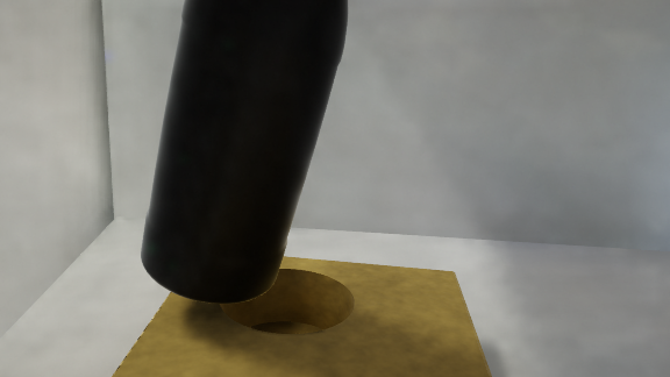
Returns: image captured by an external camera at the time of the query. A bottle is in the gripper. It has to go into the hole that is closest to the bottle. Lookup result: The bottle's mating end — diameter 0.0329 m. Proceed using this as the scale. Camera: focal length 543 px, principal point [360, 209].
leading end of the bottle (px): [210, 267]
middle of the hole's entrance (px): [288, 297]
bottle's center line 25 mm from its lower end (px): [231, 176]
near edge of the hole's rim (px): [291, 335]
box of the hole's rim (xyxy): [219, 268, 354, 334]
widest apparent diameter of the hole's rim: 135 px
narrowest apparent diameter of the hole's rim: 65 px
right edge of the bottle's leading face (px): [274, 278]
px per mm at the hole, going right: 3.8
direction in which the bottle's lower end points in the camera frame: [-0.30, 0.87, 0.39]
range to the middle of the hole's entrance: 14.6 cm
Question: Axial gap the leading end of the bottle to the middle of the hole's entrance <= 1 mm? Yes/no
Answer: no
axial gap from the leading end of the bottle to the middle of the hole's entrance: 10.1 mm
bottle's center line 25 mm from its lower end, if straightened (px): [210, 169]
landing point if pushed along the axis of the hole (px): [210, 304]
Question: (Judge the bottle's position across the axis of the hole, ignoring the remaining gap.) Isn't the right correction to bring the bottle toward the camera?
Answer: No
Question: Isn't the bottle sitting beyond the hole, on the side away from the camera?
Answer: No
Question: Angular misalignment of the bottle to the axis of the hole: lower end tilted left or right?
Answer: left
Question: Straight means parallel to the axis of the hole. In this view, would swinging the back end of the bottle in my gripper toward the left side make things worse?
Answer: No
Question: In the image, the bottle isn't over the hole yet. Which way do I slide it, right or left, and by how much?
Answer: Right, 19.7 mm
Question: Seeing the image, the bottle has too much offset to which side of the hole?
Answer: The left
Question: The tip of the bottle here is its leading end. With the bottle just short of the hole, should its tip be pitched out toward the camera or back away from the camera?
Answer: Out toward the camera
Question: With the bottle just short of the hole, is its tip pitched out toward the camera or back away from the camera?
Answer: Back away from the camera
